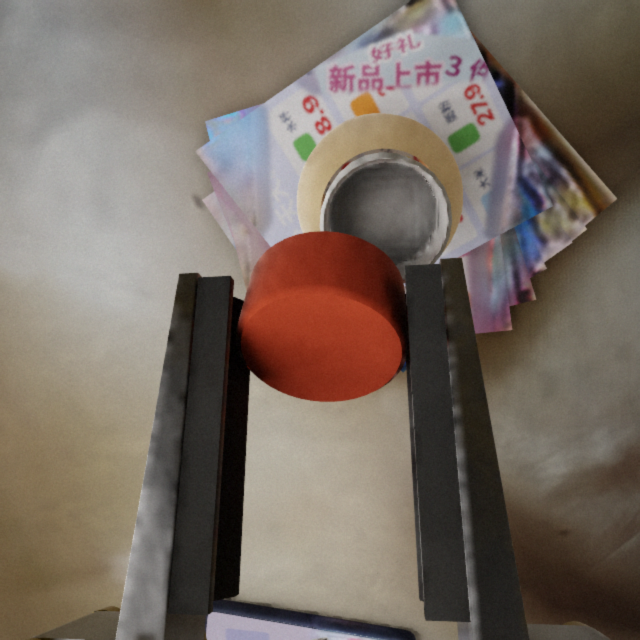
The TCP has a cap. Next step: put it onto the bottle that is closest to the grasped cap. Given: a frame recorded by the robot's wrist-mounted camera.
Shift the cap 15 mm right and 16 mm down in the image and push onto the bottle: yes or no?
No. That move goes the wrong way. Swing the cap's back end 24 degrees up in the image, pivoting on its leading end. Move the cap 15 mm right and 16 mm up in the image. Then slide it straight on.
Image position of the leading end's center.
(326, 295)
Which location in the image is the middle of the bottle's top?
(385, 223)
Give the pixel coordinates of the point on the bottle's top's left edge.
(319, 223)
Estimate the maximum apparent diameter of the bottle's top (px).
135
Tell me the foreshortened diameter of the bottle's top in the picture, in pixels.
129
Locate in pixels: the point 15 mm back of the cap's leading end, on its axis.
(322, 338)
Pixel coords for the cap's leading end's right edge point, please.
(404, 298)
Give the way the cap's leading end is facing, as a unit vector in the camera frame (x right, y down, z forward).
[0.08, -0.70, 0.71]
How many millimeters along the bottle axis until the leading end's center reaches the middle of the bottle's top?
Unclear from nearly end-on: probably 12 to 26 mm. A side view would help.
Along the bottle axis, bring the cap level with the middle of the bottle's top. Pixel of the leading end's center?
(329, 280)
